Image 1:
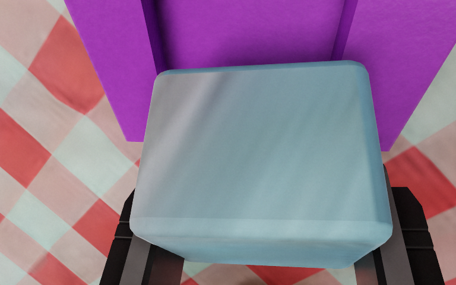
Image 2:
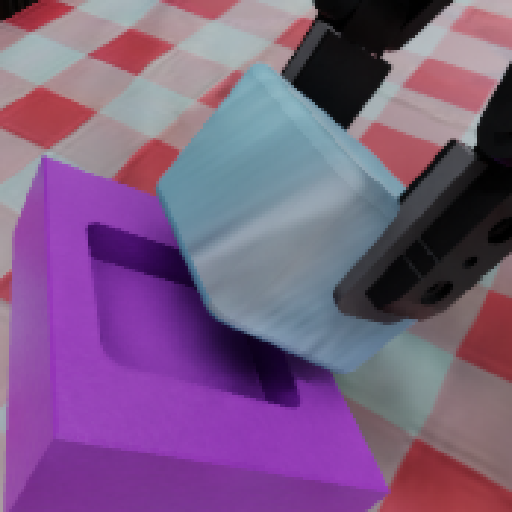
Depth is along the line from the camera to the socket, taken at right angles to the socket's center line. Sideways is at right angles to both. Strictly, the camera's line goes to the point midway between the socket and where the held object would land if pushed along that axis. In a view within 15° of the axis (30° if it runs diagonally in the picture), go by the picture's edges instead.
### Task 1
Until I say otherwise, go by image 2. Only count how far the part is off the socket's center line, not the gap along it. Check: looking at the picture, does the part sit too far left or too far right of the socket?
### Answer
Too far right

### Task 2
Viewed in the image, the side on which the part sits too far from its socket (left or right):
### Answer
Right

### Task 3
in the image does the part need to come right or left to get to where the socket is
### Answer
left

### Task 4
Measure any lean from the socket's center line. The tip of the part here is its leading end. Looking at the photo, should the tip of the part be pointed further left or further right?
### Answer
It should be pointed further right.

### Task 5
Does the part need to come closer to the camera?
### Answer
Yes.

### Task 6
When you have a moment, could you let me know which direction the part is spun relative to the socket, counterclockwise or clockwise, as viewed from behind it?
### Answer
Counterclockwise

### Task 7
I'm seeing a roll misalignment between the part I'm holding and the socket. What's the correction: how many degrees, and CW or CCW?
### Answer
6.3° CW

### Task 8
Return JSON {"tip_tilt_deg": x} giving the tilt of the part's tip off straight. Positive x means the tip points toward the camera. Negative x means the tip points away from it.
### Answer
{"tip_tilt_deg": 6.9}

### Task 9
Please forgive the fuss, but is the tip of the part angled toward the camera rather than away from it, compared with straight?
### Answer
Yes

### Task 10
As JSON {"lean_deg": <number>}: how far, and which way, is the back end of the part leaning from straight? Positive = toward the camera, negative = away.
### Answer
{"lean_deg": -6.9}
